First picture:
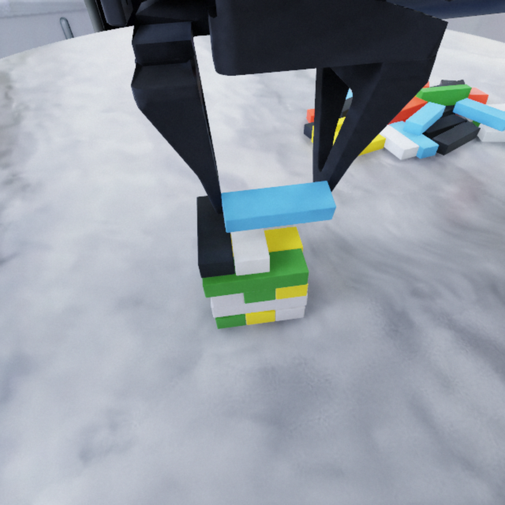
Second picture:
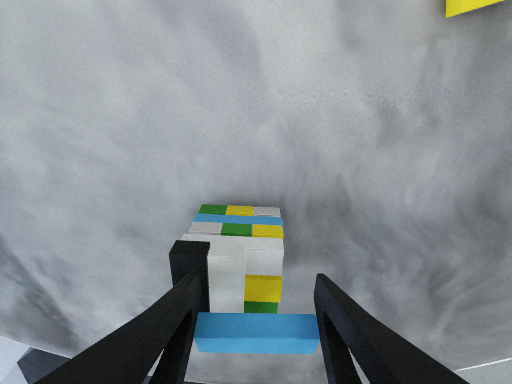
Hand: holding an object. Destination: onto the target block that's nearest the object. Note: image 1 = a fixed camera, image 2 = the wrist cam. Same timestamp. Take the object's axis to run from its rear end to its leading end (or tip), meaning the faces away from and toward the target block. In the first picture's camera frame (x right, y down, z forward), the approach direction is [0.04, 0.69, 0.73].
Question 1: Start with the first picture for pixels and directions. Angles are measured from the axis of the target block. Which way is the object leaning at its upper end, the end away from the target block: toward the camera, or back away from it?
Toward the camera

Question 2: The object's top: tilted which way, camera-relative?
Toward the camera.

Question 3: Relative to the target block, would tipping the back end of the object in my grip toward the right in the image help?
No

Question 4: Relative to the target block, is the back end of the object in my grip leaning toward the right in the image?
Yes
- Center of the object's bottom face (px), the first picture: [276, 213]
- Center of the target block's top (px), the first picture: [281, 238]
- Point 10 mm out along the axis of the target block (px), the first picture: [282, 224]
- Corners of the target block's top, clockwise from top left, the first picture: [260, 230], [296, 225], [304, 247], [265, 252]
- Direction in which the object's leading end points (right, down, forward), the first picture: [-0.01, 0.50, 0.86]
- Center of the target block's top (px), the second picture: [262, 291]
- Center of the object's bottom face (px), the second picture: [256, 321]
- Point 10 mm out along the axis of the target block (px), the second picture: [262, 307]
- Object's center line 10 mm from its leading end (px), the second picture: [256, 346]
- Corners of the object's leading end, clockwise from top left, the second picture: [198, 311], [315, 313], [310, 329], [202, 328]
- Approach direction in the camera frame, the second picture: [0.02, -0.41, 0.91]
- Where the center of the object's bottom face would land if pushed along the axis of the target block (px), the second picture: [257, 290]
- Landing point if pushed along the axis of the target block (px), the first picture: [276, 238]
